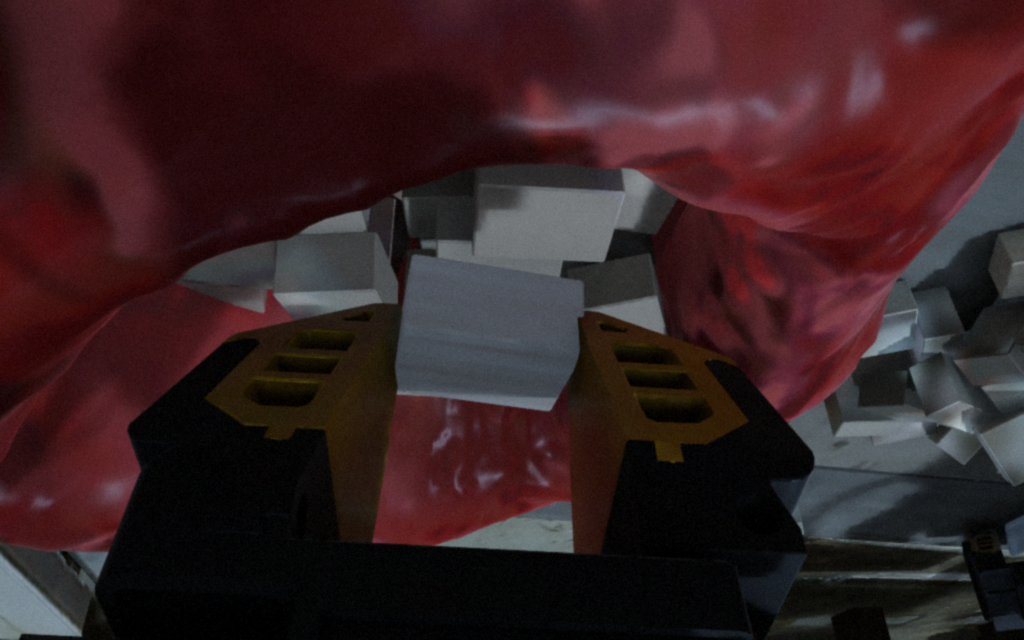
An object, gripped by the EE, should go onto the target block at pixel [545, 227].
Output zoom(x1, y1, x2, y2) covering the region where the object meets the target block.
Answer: zoom(270, 30, 770, 530)
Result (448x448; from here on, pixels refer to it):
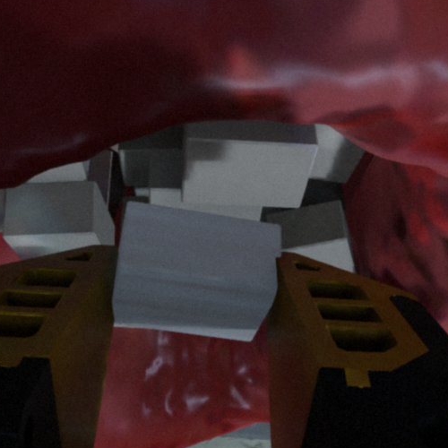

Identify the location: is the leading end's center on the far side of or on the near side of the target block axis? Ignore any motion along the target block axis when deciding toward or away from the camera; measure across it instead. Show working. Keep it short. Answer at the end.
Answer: Leading end at [194, 243], target block at [246, 176]
Gap along the axis ≈ 32.0 mm
Pushed straight on, it lands at [194, 146]
Its miss has a component of 31.5 px to the near side
Scale that way ≈ 2.49 px/mm
Offset = 31.5 / 2.49 = 12.7 mm
Answer: Near side

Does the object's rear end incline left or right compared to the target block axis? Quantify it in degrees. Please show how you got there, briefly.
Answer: Leading end at [194, 243]
10 mm back along its center line: [192, 279]
If it were straight, that would be at [195, 278]
The difference has a component of 2.5 px left
At about 4.29 px/mm, that's 2.5 / 4.29 = 0.6 mm
Its rear end leans asin(0.6 / 10) = 3° that way, so its leading end points right
Answer: Left, 3°

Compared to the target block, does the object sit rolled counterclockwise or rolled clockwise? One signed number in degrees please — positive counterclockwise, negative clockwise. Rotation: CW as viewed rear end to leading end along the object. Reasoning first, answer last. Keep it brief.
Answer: Across its leading end, its midline runs from [121, 232] to [266, 254]
Matched to the target block, that would run from [120, 237] to [267, 250]
So it's rolled about 7° clockwise
Answer: -7

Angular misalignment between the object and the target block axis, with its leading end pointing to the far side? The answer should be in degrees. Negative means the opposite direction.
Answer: -1

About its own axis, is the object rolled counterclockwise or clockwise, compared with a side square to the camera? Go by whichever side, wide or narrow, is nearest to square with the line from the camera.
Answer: Clockwise

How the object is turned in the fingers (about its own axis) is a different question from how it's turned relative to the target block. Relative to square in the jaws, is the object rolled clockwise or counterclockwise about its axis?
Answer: Clockwise
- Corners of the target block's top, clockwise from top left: [186, 138], [320, 146], [300, 209], [180, 204]
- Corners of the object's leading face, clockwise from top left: [127, 198], [281, 223], [252, 282], [115, 262]
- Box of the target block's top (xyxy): [180, 138, 320, 209]
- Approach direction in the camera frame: [-0.02, -0.82, 0.57]
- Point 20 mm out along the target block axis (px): [250, 233]
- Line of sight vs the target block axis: 49°
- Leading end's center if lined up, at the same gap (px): [252, 271]
